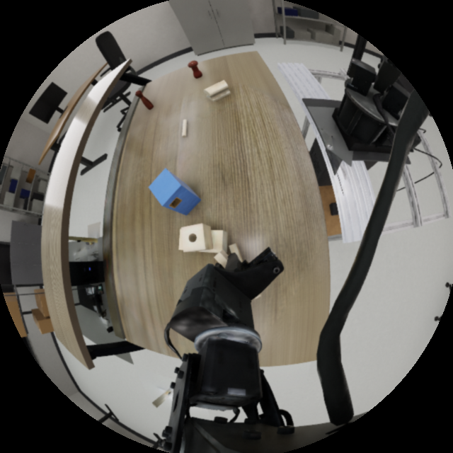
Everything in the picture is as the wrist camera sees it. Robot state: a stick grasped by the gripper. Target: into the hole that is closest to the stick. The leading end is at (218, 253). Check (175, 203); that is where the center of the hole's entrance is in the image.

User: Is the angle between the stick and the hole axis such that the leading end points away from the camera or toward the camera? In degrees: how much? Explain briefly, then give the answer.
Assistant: If it were straight, the stick would be seen about 81° from end-on
It's seen about 93° from end-on
Its back end leans 93 - 81 = 12° away from the camera, so its leading end points toward the camera
Answer: 12° toward
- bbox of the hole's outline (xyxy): [169, 198, 181, 207]
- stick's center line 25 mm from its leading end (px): (233, 269)
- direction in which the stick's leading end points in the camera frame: [-0.67, -0.74, 0.04]
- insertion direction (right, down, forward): [-0.67, -0.71, 0.24]
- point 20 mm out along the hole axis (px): (184, 213)
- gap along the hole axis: 88.6 mm
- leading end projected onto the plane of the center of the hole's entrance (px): (173, 200)
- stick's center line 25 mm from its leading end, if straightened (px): (233, 270)
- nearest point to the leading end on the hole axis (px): (219, 253)
